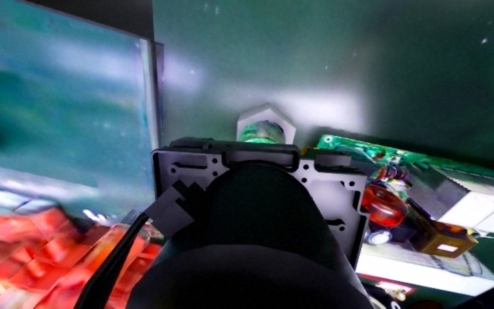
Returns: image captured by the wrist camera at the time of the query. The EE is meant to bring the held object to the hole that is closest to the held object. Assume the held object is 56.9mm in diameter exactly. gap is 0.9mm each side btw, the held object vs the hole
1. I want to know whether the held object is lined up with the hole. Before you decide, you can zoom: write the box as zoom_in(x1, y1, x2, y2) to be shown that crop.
zoom_in(220, 80, 320, 180)
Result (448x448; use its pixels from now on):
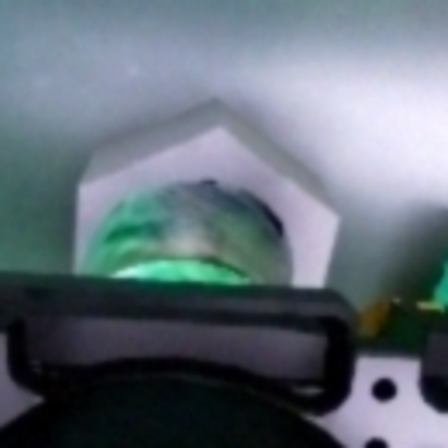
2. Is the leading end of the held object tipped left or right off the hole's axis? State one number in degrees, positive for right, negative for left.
1.1
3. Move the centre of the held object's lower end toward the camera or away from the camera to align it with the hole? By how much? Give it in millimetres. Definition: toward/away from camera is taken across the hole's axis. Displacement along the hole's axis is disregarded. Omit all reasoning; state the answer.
away, 8 mm
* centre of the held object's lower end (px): (184, 280)
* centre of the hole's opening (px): (197, 272)
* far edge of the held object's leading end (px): (184, 369)
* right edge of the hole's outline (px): (294, 272)
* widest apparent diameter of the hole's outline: 190 px
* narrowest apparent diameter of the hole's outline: 175 px
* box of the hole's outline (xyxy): [104, 179, 294, 355]
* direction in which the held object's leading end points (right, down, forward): [0.11, -0.48, 0.87]
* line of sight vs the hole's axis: 23.2 degrees
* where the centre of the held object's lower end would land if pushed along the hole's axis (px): (185, 247)
